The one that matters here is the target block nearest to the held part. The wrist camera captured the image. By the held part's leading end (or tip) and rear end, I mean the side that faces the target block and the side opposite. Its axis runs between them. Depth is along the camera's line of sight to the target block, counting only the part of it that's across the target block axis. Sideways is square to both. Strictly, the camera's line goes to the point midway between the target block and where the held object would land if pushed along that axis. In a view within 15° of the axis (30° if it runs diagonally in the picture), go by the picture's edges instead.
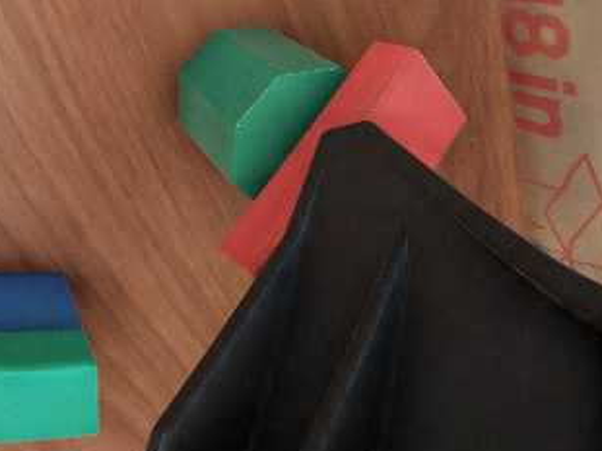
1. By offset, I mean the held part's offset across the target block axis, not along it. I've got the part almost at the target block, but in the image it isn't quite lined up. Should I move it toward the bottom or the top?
top
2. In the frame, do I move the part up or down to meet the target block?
up
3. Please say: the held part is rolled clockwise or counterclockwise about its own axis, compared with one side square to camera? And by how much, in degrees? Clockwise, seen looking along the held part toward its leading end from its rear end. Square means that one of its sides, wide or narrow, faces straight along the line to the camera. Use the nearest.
clockwise, 12.8°
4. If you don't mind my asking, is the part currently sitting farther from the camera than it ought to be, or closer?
farther
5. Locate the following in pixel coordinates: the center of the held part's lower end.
[332, 172]
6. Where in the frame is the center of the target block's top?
[306, 144]
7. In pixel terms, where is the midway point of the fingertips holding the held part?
[382, 161]
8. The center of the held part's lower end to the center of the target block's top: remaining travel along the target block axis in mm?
7 mm
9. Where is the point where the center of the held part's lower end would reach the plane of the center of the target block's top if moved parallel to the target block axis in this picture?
[317, 160]
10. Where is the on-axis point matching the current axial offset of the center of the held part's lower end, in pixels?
[321, 155]
